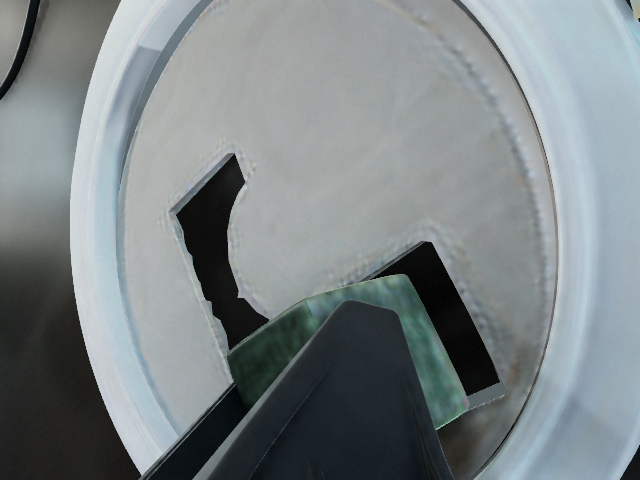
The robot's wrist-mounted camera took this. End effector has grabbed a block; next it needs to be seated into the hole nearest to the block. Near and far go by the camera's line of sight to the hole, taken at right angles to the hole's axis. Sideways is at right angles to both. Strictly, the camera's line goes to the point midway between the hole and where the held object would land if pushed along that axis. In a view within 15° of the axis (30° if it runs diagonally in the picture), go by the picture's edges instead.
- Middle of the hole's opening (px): x=400, y=347
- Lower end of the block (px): x=391, y=360
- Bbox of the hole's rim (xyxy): [312, 235, 512, 449]
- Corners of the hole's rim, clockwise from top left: x=312, y=310, x=428, y=235, x=512, y=393, x=374, y=449
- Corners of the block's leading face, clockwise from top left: x=323, y=323, x=408, y=269, x=476, y=407, x=375, y=443
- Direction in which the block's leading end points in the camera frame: [0.71, -0.11, 0.70]
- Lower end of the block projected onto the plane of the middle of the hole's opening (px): x=396, y=358
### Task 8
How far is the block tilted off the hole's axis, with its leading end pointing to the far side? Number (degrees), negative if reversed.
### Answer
-7.2
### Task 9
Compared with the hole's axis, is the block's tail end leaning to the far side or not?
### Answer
Yes
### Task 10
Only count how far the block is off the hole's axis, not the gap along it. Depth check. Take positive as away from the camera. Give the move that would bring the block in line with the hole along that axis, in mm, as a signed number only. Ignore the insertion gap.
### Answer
-2
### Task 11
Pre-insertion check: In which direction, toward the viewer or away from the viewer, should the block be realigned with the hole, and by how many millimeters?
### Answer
Toward the viewer, 2 mm
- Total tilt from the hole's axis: 7.2°
